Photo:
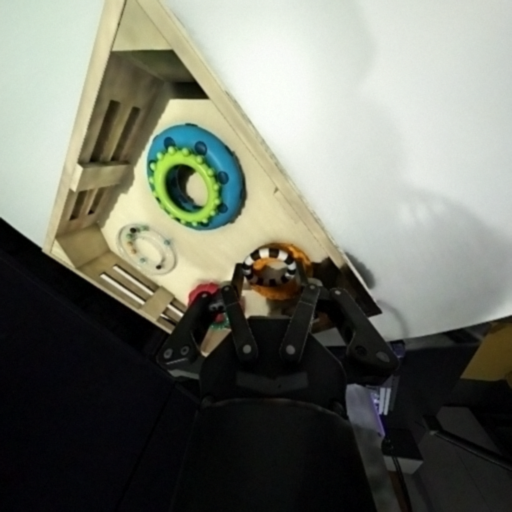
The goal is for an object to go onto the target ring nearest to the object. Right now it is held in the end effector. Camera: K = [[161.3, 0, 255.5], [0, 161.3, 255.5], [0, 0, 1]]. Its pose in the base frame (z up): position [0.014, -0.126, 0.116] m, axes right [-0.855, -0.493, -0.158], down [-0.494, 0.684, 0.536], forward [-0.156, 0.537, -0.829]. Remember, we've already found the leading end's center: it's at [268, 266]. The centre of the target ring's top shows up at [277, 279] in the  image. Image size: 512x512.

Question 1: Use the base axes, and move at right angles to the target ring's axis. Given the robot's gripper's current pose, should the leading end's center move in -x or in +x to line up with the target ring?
-x
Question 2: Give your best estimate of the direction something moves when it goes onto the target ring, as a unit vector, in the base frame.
[0.00, 0.00, -1.00]
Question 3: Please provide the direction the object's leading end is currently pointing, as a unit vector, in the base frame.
[0.20, -0.11, -0.97]
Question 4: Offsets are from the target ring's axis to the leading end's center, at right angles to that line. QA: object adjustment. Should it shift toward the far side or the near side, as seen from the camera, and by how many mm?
Far side, 24.6 mm
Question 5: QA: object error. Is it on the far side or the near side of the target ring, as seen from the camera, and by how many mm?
Near side, 24.6 mm
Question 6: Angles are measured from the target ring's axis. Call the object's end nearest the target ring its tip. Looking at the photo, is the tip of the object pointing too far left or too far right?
It's pointing too far left.
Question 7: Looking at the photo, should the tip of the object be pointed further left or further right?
It should be pointed further right.
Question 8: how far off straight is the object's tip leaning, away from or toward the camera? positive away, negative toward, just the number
-11°
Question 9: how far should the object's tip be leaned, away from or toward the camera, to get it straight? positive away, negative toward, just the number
+11°
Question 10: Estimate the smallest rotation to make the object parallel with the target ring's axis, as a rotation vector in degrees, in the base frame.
[7, 11, 0]
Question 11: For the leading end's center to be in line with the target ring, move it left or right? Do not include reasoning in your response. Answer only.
Right
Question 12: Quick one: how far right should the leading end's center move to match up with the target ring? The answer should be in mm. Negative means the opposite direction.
11.7
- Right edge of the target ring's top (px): [308, 282]
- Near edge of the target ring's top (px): [280, 253]
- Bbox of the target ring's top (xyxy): [247, 253, 308, 300]
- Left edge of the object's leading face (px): [243, 265]
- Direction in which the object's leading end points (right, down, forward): [0.04, -0.70, 0.72]
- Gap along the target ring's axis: 8.1 mm
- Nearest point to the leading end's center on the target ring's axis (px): [276, 283]
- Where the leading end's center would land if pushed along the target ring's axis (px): [269, 262]
